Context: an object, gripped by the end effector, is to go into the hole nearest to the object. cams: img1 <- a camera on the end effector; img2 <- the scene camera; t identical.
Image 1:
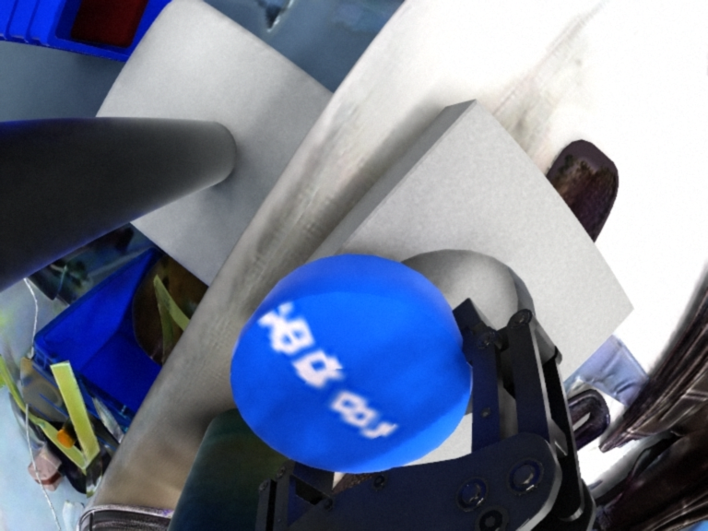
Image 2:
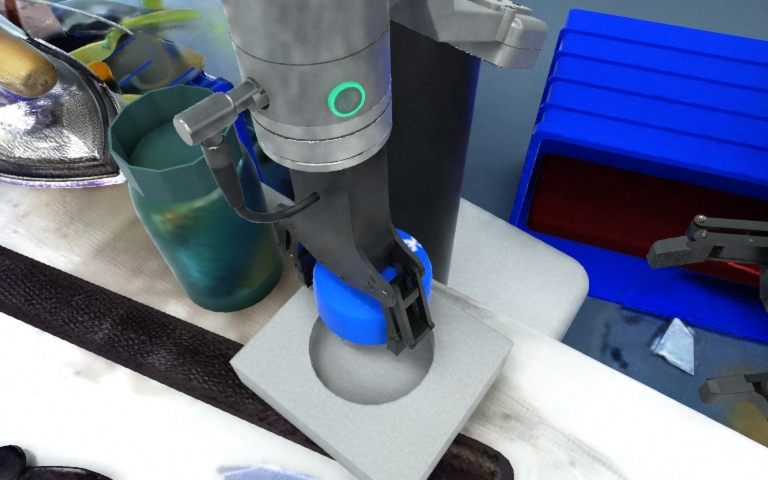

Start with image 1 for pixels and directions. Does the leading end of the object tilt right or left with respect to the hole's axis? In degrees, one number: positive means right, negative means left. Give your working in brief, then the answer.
Leading end at (355, 352)
30 mm back along its center line: (348, 410)
If it were straight, that would be at (356, 410)
The difference has a component of 7.7 px left
At about 3.49 px/mm, that's 7.7 / 3.49 = 2.2 mm
Its tail end leans asin(2.2 / 30) = 4° that way, so its leading end points right
=> 4

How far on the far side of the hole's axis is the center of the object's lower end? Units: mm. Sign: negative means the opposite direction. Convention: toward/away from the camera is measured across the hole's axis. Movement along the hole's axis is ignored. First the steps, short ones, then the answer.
Image 1: leading end at (355, 352), hole at (441, 349)
Image 2: leading end at (372, 294), hole at (371, 343)
Let g be the gap along the axis, d the offset away from image 1's camera, and s the offset to the right in image 1
s ≈ -30.8 mm
In image 1 it looks -10.3 mm out along the axis: 0.6 g + 0.79 d + 0.15 s = -10.3
In image 2 it looks 3.2 mm across the axis (right is positive): -0.98 d + 0.21 s = 3.2
Solving: g = 3.5 mm, d = -9.9 mm
=> -9.9

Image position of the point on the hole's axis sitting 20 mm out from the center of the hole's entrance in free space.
(454, 382)

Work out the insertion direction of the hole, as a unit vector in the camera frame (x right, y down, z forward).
[-0.02, -0.35, 0.94]

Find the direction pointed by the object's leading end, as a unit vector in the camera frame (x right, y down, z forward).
[0.06, -0.35, 0.93]

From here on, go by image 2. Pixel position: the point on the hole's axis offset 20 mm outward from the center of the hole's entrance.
(370, 328)

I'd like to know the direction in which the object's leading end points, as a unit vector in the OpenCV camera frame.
[0.02, 0.63, 0.78]

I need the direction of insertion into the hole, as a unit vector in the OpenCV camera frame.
[0.02, 0.57, 0.82]

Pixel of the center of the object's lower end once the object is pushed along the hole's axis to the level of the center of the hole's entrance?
(372, 297)

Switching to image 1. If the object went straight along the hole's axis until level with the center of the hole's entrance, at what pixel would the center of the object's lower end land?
(354, 346)

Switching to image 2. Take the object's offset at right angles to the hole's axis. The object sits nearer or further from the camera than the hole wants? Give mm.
Further, 32.2 mm.

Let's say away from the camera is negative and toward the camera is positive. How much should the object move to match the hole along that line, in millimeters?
+32.2 mm
